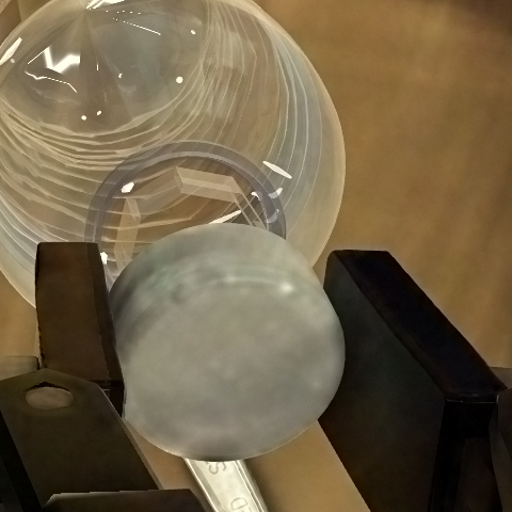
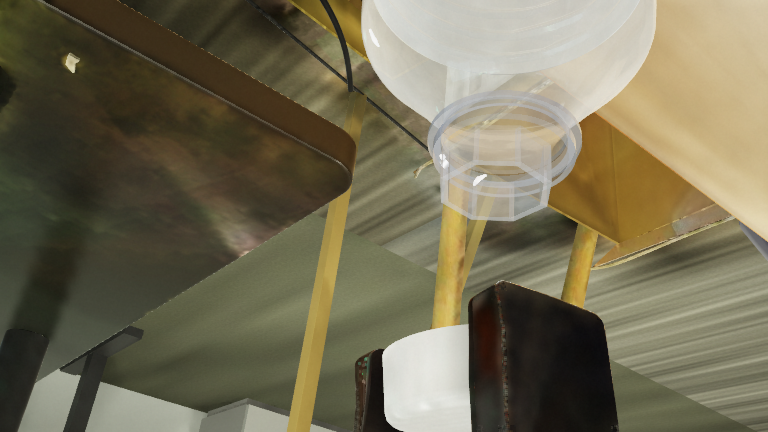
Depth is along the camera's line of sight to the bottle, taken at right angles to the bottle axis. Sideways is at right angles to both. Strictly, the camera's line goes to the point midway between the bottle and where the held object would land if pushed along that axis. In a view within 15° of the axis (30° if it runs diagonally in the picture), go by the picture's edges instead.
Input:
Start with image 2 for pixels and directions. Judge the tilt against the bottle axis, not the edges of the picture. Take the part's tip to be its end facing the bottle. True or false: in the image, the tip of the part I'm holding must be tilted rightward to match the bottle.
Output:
True
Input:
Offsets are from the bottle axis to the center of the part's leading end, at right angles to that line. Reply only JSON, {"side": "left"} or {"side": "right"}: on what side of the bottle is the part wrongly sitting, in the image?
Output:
{"side": "left"}
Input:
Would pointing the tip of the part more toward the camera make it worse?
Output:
Yes
